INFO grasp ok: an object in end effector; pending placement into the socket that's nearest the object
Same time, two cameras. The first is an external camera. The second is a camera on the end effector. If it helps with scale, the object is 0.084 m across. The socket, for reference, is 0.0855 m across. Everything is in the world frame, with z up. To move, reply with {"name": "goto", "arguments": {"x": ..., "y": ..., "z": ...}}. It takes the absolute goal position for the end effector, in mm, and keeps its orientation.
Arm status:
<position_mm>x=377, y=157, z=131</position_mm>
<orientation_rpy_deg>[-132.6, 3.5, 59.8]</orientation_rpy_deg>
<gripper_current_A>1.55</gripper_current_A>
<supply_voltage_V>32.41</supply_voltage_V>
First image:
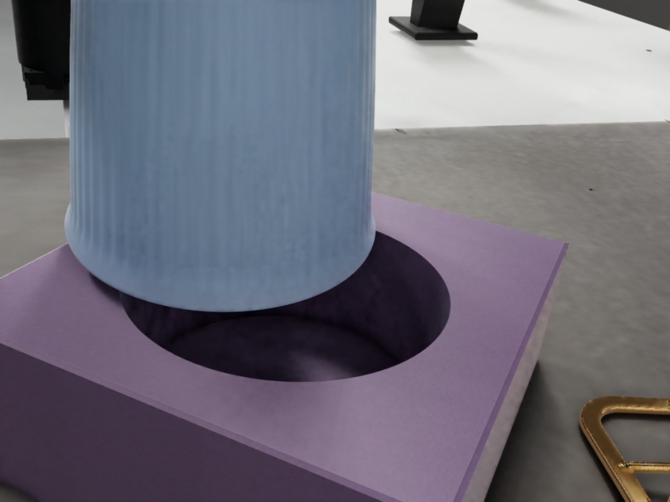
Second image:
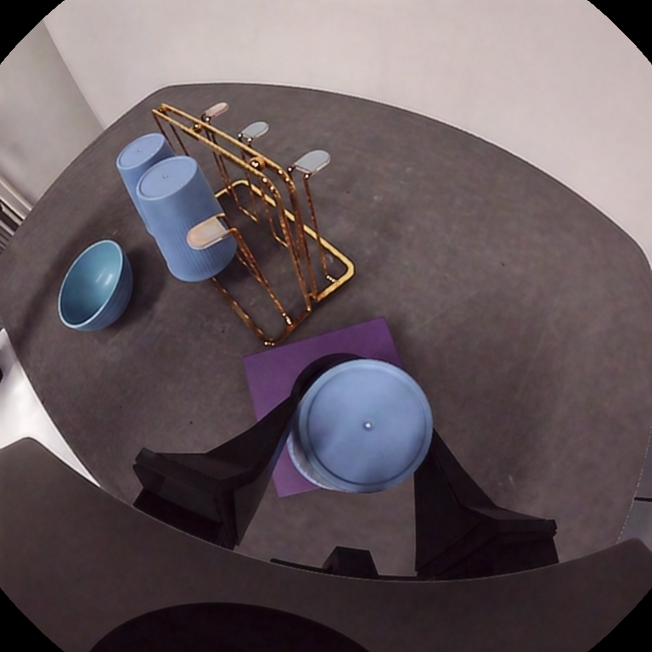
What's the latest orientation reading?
[-132.6, 3.5, 59.8]
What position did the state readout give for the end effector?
x=377, y=157, z=131
